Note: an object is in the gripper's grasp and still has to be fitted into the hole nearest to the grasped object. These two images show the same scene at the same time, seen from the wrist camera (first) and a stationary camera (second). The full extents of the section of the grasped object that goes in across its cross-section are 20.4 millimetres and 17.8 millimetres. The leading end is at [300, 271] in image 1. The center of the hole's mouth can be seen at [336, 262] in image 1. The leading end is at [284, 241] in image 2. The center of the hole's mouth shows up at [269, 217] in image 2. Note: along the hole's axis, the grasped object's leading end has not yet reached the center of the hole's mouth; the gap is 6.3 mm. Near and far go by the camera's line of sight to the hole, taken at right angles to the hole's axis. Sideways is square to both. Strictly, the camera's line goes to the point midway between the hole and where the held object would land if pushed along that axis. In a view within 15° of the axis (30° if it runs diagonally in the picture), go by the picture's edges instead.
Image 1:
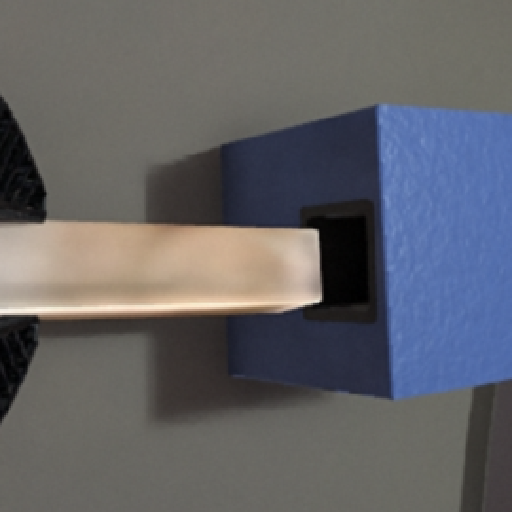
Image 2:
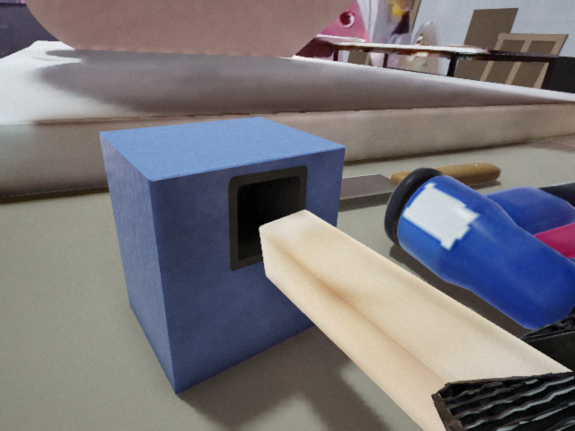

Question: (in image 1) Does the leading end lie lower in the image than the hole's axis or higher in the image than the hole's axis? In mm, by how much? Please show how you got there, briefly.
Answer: Leading end at [300, 271], hole at [336, 262]
Gap along the axis ≈ 6.3 mm
Pushed straight in, it lands at [322, 270]
Its miss has a component of 6.9 px down in the image
Scale that way ≈ 4.06 px/mm
Offset = 6.9 / 4.06 = 1.7 mm
Answer: Lower, 1.7 mm
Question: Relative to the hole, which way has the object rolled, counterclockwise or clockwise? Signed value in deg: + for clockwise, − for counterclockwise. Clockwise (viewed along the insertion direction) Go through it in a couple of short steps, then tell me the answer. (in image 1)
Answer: Across its leading end, its midline runs from [298, 236] to [303, 307]
Matched to the hole, that would run from [301, 235] to [300, 307]
So it's rolled about 9° counterclockwise
Answer: -9
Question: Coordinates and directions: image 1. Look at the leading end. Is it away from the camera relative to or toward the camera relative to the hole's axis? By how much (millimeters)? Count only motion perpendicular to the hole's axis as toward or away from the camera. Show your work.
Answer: Image 1: leading end at [300, 271], hole at [336, 262]
Image 2: leading end at [284, 241], hole at [269, 217]
Let g be the gap along the axis, d the offset away from image 1's camera, and s the offset downward in image 1
s ≈ 1.7 mm
In image 1 it looks 8.9 mm out along the axis: 0.82 g + 0.57 d = 8.9
In image 2 it looks 3.7 mm across the axis (down is positive): 0.74 d - 0.67 s = 3.7
Solving: g = 6.3 mm, d = 6.5 mm
Answer: Away, 6.5 mm
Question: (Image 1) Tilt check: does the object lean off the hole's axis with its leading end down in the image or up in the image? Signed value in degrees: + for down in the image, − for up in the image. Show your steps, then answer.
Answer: Leading end at [300, 271]
50 mm back along its center line: [103, 270]
If it were straight, that would be at [103, 284]
The difference has a component of 13.4 px up in the image
At about 4.72 px/mm, that's 13.4 / 4.72 = 2.8 mm
Its tail end leans asin(2.8 / 50) = 3° that way, so its leading end points down in the image
Answer: 3
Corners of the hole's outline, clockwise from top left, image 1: [305, 217], [365, 211], [370, 311], [309, 309]
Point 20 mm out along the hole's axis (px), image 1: [266, 266]
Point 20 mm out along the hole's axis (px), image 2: [308, 243]
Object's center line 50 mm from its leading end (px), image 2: [406, 341]
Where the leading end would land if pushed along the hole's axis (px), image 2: [273, 233]
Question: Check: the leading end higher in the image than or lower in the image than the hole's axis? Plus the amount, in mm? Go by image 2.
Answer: Lower, 3.6 mm
